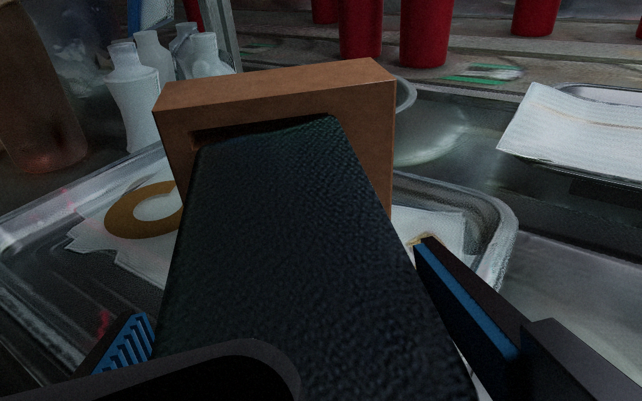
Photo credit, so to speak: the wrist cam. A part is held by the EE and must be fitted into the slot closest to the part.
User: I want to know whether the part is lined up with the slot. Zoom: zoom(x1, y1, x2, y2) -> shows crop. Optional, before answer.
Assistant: zoom(80, 50, 420, 390)
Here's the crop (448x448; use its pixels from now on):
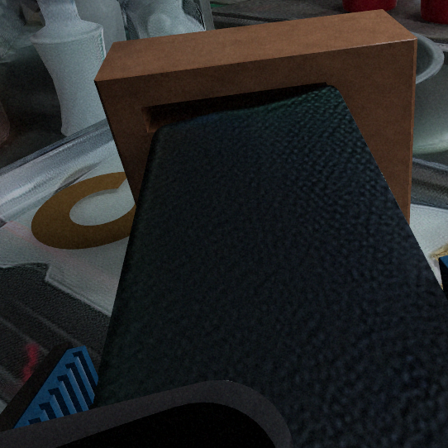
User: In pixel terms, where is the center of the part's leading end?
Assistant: (248, 113)
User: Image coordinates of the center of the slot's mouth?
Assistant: (237, 107)
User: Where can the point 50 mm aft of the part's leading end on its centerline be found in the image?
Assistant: (255, 179)
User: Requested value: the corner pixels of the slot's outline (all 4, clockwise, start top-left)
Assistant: (140, 107), (326, 81), (328, 107), (147, 133)
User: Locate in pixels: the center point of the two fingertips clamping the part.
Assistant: (270, 329)
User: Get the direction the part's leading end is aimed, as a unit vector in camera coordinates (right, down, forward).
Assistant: [-0.16, -0.58, 0.80]
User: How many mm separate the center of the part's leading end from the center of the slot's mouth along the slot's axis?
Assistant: 12 mm
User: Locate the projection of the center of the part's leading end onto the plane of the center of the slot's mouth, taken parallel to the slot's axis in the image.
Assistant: (246, 102)
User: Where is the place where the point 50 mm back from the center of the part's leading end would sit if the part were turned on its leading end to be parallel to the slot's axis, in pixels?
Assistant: (258, 174)
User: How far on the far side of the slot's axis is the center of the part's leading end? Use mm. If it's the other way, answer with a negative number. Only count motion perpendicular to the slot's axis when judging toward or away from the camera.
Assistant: -2
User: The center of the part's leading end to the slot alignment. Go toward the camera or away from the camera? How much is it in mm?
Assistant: Away, 2 mm
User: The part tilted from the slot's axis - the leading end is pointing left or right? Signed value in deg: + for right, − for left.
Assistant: 1.5
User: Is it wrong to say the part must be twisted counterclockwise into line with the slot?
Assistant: Yes
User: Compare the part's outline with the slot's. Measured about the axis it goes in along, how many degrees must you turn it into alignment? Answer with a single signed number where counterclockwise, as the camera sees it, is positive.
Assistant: -7.1 degrees
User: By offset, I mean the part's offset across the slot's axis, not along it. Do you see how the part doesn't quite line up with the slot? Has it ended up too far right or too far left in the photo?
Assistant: It's ended up too far right.
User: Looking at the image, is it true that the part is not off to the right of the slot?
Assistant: No
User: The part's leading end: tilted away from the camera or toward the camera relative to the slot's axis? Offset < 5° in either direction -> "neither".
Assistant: neither
